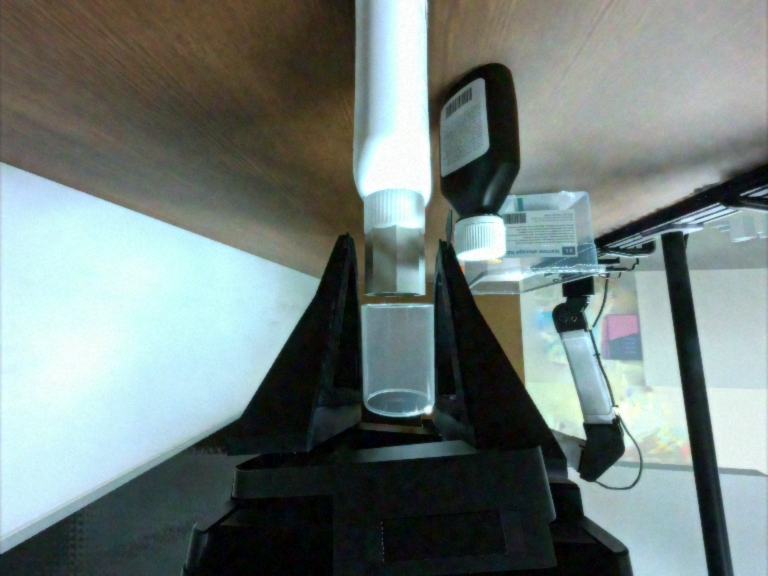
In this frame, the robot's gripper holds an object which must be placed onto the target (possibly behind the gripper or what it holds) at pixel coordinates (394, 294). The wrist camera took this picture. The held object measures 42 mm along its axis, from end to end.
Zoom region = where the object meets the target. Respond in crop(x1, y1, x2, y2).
crop(260, 270, 420, 430)
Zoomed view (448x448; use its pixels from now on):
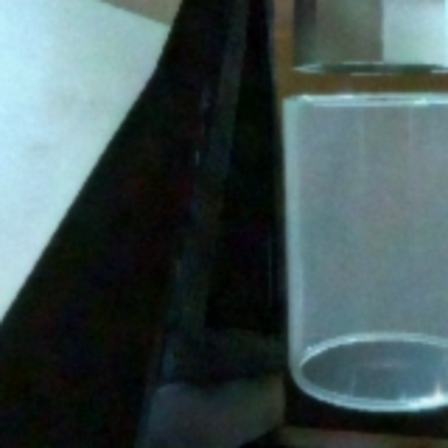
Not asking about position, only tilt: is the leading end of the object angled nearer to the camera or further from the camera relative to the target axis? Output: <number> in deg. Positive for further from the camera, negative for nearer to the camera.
-4.0
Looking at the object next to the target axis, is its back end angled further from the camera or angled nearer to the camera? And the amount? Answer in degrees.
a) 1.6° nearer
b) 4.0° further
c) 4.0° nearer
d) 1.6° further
b
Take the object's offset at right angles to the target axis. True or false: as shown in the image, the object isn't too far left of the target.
True
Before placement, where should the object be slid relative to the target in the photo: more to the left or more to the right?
It should be slid more to the left.
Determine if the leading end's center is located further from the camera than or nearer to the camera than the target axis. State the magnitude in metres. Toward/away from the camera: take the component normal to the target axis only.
Unclear from this view: somewhere between 0.002 m nearer and 0.021 m further. I'd look again from closer, or from another side.
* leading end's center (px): [384, 96]
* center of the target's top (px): [377, 68]
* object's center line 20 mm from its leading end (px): [386, 227]
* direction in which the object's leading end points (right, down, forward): [-0.02, -1.00, 0.03]
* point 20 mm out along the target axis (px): [378, 202]
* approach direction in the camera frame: [0.00, -1.00, 0.10]
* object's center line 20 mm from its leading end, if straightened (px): [385, 228]
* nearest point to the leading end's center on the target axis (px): [378, 95]
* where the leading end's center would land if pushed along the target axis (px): [384, 69]
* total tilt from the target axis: 4.0°
